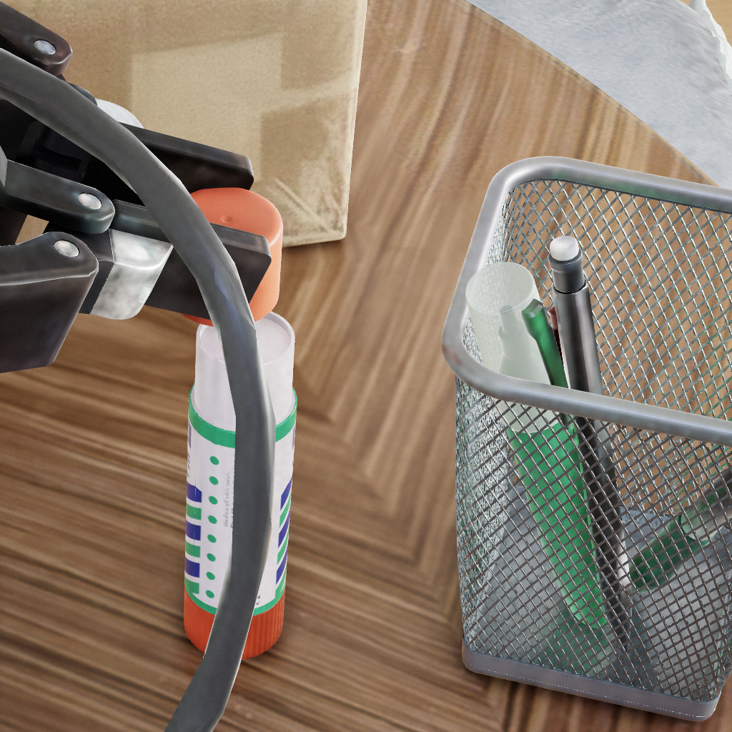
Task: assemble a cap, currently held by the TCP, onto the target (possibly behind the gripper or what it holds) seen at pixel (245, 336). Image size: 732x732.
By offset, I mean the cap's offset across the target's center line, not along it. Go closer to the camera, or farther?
Closer.
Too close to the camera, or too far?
Too far.
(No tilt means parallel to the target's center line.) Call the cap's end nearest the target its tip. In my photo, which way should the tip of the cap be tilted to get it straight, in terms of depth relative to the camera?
Toward the camera
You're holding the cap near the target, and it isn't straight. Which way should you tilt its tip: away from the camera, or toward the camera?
toward
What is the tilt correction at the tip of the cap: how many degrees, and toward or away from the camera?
3° toward the camera
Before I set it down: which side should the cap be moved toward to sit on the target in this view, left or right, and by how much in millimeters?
Right, 5.8 millimeters
